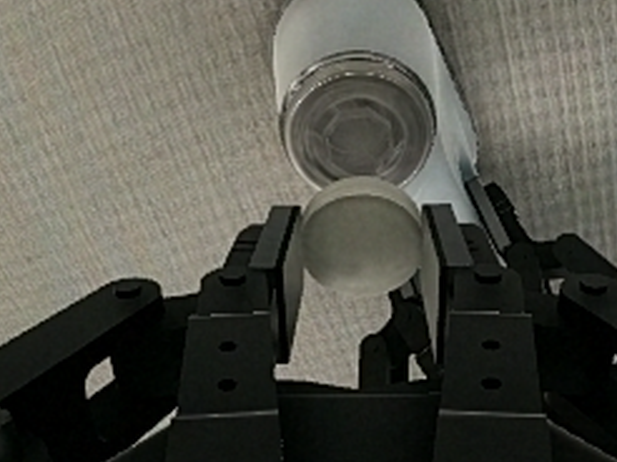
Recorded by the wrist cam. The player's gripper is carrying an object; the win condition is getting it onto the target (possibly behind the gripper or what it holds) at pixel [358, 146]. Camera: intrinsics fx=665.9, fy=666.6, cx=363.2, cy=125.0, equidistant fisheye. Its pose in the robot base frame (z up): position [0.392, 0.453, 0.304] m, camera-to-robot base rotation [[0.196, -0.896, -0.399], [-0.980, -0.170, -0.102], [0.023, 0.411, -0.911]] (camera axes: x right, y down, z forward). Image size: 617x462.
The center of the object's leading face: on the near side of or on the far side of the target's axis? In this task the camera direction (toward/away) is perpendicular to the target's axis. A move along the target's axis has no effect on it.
Near side
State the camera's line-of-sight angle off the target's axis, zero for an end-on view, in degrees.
26 degrees
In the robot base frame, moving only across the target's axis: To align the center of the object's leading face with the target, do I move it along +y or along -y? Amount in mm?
-y, 1.6 mm
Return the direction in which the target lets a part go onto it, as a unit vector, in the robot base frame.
[0.00, 0.00, -1.00]
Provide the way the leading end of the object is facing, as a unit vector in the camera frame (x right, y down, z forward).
[-0.01, -0.40, 0.92]
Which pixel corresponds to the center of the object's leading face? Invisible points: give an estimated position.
(361, 230)
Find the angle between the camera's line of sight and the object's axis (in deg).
33 degrees
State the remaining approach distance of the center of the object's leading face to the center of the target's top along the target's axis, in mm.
61.3 mm
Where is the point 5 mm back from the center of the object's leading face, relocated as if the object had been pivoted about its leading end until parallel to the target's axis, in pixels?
(362, 241)
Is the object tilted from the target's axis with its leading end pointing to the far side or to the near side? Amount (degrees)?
0 degrees
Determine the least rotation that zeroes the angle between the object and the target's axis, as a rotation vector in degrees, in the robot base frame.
[1, 0, 0]
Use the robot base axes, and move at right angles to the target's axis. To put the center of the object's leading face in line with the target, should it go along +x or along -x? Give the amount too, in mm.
-x, 6.7 mm
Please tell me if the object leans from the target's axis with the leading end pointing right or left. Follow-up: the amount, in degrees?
Right, 1 degree
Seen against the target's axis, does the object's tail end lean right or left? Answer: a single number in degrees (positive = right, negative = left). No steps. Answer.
-1
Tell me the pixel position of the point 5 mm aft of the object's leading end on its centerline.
(361, 241)
